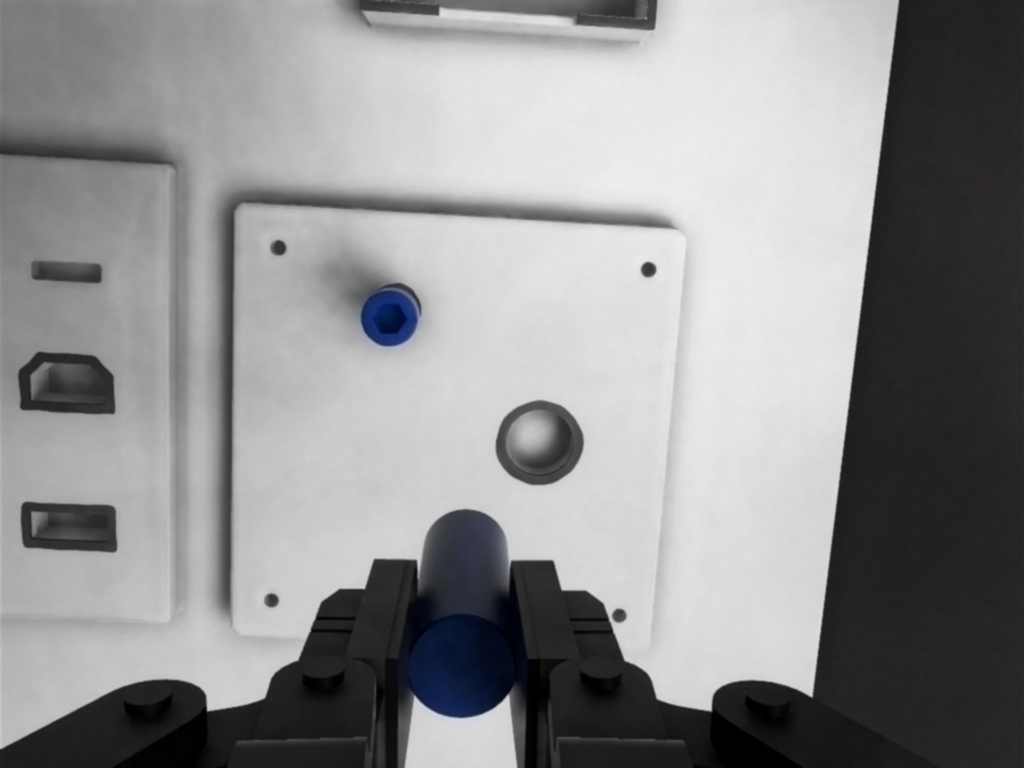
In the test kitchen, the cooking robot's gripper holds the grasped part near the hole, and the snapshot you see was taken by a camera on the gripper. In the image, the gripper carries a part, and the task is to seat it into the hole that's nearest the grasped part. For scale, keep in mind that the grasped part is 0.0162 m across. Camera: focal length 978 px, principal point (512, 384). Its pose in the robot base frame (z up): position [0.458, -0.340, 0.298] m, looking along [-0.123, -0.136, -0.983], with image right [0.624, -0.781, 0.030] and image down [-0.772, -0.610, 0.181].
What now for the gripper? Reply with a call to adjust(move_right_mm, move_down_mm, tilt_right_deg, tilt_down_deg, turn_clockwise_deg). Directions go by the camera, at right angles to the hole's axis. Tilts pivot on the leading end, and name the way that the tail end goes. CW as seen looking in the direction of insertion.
adjust(17.8, -6.3, 0, 0, 0)

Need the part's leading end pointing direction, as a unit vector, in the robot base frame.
[0.00, 0.01, -1.00]

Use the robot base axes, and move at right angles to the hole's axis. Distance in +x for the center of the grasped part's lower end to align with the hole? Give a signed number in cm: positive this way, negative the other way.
1.6

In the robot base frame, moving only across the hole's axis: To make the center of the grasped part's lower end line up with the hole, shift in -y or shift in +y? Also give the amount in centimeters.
1.0 cm -y

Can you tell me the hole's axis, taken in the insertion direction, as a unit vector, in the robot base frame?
[0.00, 0.00, -1.00]
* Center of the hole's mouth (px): (539, 443)
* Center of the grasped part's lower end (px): (465, 548)
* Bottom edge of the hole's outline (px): (539, 476)
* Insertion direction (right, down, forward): [-0.03, -0.18, 0.98]

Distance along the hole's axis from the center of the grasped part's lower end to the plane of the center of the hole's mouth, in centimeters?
Can't tell exactly from nearly end-on: about 3.8 to 6.3 cm. A look from the side would settle it.
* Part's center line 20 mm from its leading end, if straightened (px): (463, 588)
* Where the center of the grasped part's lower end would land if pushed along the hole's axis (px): (469, 467)
